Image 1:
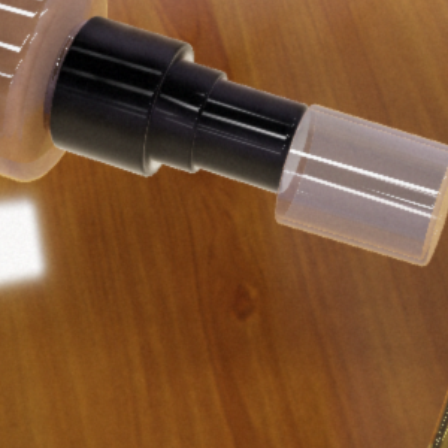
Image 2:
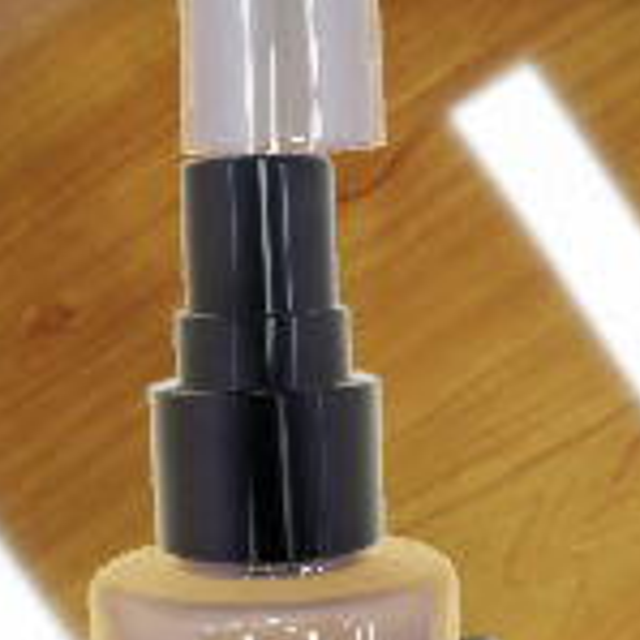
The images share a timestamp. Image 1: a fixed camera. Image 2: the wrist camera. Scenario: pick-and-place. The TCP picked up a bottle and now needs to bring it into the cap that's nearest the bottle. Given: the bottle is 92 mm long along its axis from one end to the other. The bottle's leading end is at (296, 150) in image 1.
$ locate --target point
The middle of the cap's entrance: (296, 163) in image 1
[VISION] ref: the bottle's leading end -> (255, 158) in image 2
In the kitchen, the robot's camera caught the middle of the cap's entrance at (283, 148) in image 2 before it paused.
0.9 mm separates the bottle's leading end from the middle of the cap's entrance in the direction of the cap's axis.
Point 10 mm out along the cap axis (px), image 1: (236, 145)
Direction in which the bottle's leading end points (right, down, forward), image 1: [0.93, 0.30, -0.21]
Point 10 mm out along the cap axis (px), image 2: (287, 251)
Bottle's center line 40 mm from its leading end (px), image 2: (271, 564)
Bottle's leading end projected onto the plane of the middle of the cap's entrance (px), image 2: (255, 149)
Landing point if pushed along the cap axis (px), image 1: (301, 152)

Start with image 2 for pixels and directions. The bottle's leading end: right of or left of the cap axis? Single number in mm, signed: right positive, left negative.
-2.7

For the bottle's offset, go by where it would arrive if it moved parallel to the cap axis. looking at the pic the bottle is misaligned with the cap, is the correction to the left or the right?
to the right

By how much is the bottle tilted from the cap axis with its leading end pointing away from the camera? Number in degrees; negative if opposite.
1

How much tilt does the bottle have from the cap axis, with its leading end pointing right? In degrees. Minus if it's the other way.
0

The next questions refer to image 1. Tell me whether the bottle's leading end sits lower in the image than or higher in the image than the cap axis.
Higher

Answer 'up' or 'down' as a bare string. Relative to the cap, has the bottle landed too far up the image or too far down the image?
up
